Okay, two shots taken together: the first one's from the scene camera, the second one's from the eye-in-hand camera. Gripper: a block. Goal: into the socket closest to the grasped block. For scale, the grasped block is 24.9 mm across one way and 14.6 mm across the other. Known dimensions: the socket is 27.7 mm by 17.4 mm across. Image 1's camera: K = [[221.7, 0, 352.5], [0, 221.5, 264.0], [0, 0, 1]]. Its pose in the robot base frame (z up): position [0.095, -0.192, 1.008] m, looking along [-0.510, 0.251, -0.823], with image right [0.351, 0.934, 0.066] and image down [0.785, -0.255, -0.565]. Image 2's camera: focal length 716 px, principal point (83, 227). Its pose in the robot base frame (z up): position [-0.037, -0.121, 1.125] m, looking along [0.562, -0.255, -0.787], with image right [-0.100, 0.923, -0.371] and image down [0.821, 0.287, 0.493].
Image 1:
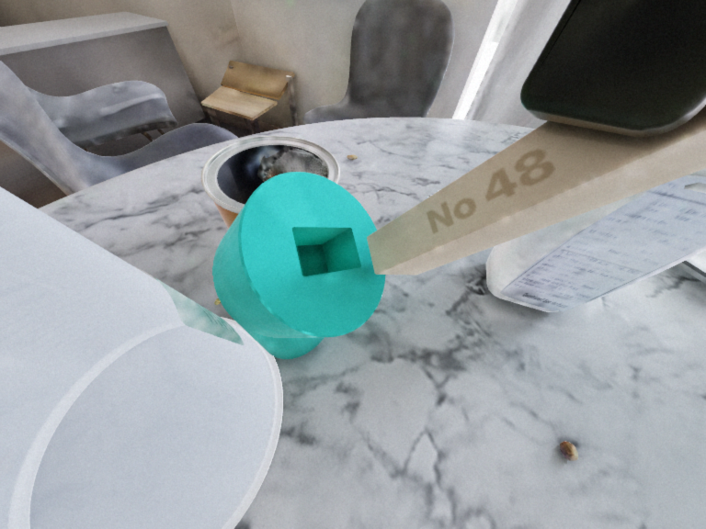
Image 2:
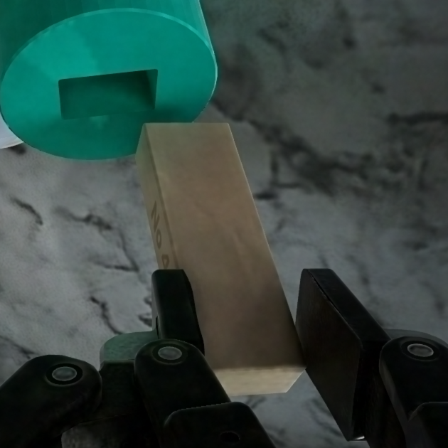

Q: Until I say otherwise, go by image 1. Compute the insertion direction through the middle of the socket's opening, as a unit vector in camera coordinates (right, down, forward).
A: [-0.64, 0.24, 0.72]

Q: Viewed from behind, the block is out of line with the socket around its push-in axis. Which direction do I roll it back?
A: Counterclockwise

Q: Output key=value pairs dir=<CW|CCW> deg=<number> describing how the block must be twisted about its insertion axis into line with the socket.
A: dir=CCW deg=8.8

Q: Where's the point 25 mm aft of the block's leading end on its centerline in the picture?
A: (452, 228)

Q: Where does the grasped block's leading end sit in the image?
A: (392, 257)

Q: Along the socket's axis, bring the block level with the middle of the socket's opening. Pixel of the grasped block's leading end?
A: (370, 265)

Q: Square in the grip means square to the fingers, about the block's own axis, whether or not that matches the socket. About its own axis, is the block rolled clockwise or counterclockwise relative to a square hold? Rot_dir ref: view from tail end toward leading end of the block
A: Clockwise

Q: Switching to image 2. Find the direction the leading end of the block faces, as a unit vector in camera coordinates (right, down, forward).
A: [-0.12, -0.80, 0.59]

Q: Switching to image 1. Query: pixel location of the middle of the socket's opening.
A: (330, 249)

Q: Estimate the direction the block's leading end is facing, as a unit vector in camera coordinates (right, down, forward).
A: [-0.62, 0.34, 0.71]

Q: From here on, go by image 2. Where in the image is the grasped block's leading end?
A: (180, 139)

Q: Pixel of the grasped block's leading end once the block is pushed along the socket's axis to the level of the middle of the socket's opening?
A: (172, 106)

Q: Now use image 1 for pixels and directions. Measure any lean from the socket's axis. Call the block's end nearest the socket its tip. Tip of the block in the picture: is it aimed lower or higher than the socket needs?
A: lower

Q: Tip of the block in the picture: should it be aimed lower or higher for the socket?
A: higher

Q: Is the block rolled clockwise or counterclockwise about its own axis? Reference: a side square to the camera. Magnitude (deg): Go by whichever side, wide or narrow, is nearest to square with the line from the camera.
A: 19.5° clockwise

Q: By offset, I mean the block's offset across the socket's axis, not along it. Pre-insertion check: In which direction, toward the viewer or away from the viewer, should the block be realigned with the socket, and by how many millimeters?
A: Toward the viewer, 17.3 mm

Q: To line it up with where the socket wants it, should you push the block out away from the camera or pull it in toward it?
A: Pull in

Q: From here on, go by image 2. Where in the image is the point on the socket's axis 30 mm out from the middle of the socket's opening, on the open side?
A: (123, 181)

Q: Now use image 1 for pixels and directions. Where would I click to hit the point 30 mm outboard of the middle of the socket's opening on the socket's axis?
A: (392, 217)

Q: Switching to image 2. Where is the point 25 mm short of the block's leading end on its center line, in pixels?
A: (198, 207)

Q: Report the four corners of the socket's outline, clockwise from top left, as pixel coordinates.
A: (57, 79), (158, 68), (154, 109), (61, 120)

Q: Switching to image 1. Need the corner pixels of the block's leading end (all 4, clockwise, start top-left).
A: (365, 236), (406, 243), (415, 275), (374, 274)

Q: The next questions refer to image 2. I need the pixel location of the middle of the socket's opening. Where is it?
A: (108, 95)

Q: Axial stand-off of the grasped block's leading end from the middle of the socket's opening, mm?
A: 12.2 mm
